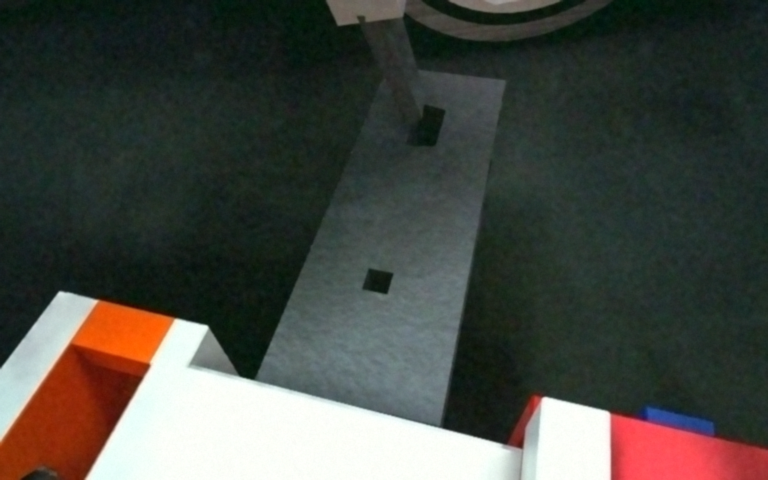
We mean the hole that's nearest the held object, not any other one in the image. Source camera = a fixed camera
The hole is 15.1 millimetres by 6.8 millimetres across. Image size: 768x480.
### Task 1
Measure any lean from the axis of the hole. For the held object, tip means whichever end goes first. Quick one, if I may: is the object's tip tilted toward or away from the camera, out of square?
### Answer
Away
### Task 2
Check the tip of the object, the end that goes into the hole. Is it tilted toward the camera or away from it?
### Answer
Away from it
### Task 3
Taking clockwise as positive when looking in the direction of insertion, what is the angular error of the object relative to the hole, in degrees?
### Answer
-5°
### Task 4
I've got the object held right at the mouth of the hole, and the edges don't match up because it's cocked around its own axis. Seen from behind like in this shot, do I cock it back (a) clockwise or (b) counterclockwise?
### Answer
a
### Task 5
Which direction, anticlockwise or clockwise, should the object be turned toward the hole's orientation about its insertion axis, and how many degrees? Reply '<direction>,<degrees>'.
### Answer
clockwise,5
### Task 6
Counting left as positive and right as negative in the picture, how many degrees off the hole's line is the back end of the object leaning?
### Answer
14°
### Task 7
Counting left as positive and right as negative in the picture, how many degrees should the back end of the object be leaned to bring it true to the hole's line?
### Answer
-14°
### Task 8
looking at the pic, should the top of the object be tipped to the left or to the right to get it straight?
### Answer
right
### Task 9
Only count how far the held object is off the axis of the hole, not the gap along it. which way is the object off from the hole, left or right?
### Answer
left
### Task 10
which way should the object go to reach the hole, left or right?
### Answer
right
